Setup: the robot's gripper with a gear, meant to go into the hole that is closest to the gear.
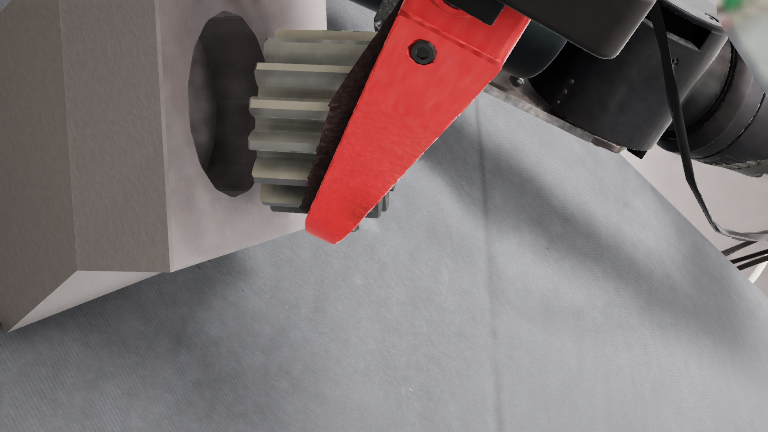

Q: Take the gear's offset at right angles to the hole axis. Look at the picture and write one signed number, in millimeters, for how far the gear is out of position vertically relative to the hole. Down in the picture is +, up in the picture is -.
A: +4.0 mm
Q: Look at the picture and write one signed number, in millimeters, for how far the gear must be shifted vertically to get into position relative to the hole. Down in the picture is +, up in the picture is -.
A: -4.0 mm
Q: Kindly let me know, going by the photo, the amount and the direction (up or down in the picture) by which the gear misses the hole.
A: Down, 4.0 mm
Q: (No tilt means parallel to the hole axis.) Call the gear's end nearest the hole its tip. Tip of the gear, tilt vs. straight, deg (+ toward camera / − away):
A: 7°
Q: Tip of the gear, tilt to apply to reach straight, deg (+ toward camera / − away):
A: -7°
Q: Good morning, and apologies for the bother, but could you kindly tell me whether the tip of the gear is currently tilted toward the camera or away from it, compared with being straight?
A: Toward
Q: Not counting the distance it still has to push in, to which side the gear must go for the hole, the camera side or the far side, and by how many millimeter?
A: To the camera side, 3.0 mm.
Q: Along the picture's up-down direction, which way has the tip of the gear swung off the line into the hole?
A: Upward
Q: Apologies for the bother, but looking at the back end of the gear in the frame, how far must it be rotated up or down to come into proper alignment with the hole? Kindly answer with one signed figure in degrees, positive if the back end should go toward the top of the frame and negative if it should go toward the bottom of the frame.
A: +4°
